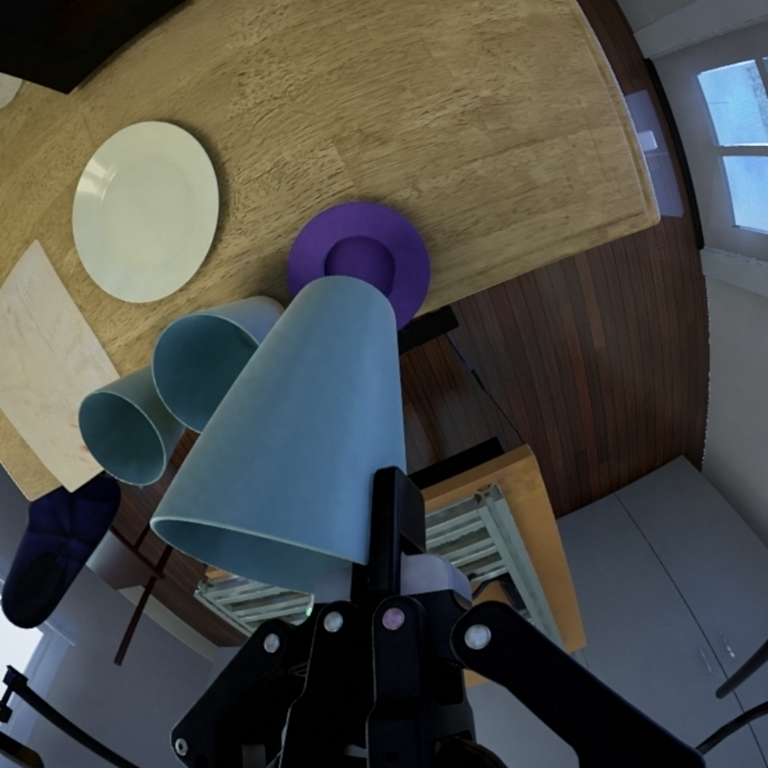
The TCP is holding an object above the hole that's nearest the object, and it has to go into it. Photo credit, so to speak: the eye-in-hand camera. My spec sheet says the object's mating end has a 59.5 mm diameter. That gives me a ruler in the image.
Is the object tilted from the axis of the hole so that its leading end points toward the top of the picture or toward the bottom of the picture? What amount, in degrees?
24 degrees up

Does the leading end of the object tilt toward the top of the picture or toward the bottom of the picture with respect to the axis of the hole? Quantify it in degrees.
24 degrees up

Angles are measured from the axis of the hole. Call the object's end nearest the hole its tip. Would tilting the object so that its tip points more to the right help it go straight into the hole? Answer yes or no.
no

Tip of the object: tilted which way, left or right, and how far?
8° to the right

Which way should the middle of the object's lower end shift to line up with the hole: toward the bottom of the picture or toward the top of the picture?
Up

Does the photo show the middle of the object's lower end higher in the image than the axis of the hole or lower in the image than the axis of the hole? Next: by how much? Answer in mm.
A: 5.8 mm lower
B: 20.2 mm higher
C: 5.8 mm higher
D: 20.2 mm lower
A

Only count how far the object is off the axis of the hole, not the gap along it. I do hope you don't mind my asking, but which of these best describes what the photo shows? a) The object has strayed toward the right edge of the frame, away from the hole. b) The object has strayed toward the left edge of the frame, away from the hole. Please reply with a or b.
b

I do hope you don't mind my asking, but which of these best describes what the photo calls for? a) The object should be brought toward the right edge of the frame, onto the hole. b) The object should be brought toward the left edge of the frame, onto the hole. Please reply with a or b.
a
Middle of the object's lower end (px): [344, 316]
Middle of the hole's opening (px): [358, 273]
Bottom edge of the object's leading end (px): [350, 352]
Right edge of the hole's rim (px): [397, 273]
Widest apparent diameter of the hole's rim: 77 px
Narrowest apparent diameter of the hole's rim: 75 px
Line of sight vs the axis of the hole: 9 degrees
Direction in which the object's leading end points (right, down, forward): [0.11, -0.75, 0.65]

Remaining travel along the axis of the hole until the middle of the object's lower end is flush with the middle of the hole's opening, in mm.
Can't tell exactly from nearly end-on: roughly 99 to 131 mm. A look from the side would settle it.
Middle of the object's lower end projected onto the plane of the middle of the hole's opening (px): [355, 280]
